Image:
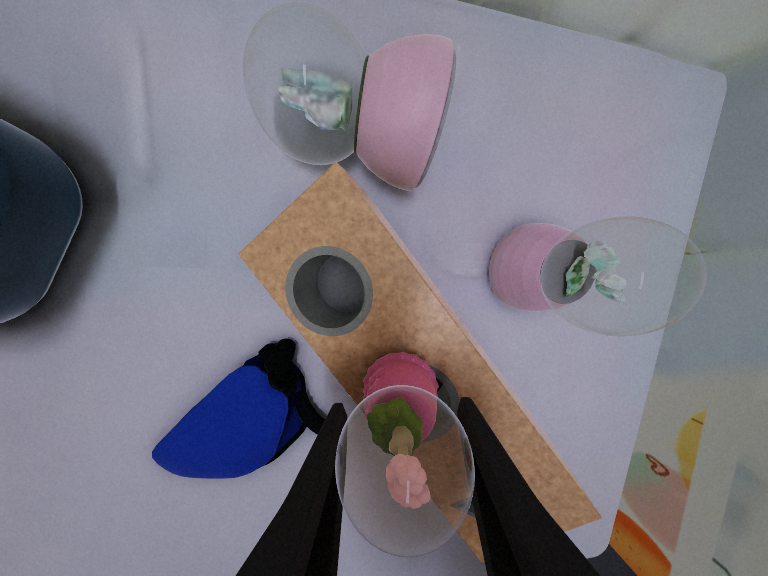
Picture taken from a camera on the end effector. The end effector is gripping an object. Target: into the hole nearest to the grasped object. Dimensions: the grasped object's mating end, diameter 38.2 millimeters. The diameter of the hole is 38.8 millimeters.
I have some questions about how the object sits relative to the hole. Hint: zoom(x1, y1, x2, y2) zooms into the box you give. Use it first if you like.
zoom(290, 200, 630, 540)
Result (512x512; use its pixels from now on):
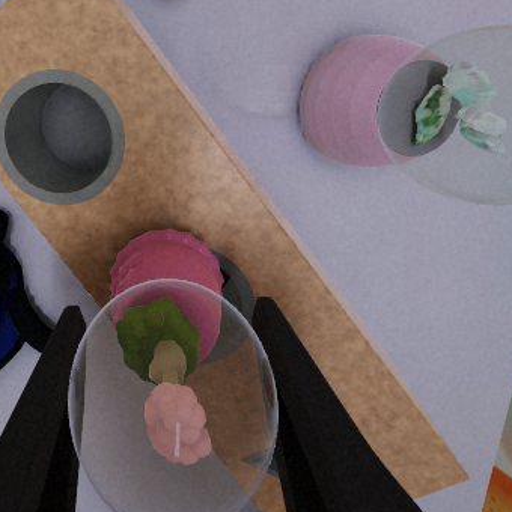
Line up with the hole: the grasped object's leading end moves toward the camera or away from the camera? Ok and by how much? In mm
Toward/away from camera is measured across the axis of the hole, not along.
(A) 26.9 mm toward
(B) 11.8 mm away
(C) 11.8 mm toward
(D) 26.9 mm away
B
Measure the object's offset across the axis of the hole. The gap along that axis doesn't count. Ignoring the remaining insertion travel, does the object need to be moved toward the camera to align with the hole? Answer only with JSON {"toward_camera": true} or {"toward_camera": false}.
{"toward_camera": false}
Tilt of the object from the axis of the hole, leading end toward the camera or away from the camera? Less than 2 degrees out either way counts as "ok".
ok
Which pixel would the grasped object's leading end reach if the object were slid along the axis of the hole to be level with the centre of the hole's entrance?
(167, 272)
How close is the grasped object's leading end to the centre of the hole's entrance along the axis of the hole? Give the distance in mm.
4.1 mm
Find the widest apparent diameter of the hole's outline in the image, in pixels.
112 px
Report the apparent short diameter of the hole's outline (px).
97 px
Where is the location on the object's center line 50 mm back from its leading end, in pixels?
(171, 416)
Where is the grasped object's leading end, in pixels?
(166, 278)
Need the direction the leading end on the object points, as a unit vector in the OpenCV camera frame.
[0.04, -0.17, 0.99]
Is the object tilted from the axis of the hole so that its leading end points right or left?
Left
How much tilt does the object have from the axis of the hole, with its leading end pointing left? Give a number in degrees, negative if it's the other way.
6.1
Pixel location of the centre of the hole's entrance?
(186, 305)
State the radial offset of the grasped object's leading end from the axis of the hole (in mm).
14.1 mm
